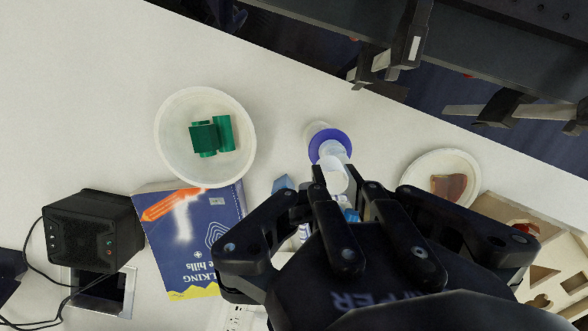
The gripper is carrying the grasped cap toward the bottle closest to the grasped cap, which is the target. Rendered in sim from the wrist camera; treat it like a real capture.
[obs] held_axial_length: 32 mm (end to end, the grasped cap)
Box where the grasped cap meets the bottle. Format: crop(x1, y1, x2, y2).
crop(260, 130, 360, 230)
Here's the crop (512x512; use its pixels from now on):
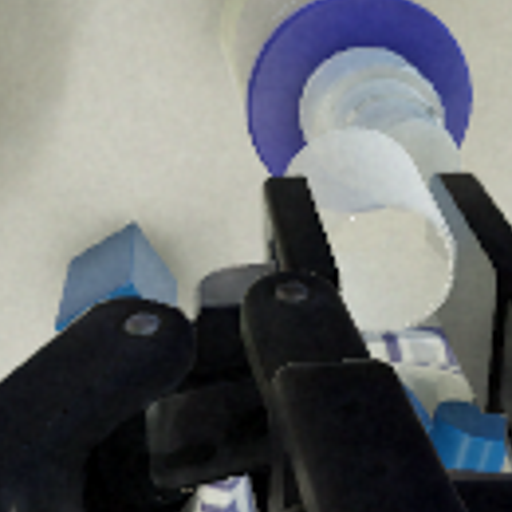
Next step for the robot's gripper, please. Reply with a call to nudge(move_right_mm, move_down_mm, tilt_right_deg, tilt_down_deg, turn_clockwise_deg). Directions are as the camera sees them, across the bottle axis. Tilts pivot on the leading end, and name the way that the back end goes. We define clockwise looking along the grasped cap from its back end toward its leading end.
nudge(11.2, -4.3, -1, -4, 0)
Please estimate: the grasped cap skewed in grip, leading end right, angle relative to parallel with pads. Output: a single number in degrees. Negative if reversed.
0
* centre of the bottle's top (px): (412, 167)
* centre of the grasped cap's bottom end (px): (349, 194)
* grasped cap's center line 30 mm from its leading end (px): (384, 266)
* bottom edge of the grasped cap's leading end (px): (345, 257)
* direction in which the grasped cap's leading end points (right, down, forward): [-0.02, -0.35, 0.94]
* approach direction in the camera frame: [0.00, -0.28, 0.96]
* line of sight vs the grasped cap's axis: 23 degrees
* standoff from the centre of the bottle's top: 2 mm
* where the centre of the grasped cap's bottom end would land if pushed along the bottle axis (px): (347, 190)
